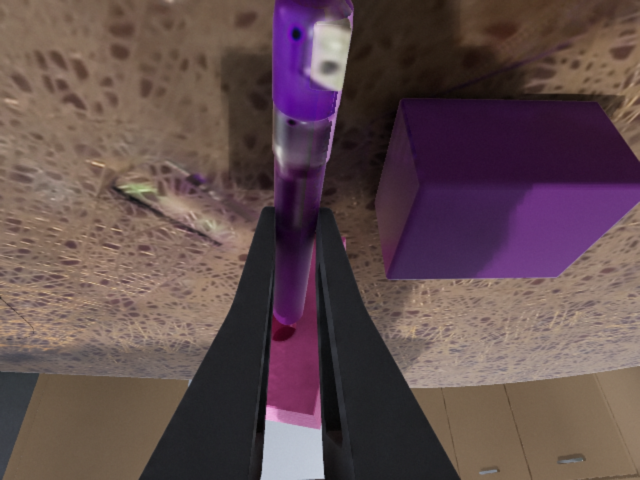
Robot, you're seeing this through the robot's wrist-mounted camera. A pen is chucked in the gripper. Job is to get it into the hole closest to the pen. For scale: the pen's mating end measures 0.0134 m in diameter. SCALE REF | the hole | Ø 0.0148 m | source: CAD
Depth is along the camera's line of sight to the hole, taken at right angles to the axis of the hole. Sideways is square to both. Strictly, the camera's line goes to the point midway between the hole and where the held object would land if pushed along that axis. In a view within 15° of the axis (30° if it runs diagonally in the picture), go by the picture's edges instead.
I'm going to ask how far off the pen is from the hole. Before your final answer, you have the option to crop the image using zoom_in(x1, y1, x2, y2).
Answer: zoom_in(230, 230, 360, 360)
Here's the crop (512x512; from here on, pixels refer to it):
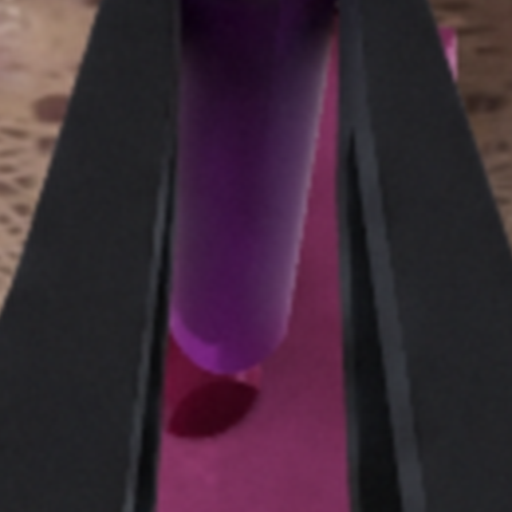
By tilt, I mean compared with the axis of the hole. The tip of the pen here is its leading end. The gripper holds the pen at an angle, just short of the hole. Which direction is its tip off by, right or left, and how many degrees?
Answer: Left, 9 degrees
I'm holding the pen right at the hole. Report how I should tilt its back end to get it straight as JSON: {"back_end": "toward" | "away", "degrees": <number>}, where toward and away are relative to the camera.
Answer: {"back_end": "away", "degrees": 4}
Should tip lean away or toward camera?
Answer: toward
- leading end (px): [227, 328]
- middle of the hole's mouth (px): [199, 378]
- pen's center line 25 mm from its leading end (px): [236, 227]
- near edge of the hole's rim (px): [219, 433]
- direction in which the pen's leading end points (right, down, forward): [-0.10, 0.56, 0.82]
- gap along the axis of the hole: 11.4 mm
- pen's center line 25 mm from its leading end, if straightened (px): [192, 226]
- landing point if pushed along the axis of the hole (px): [241, 368]
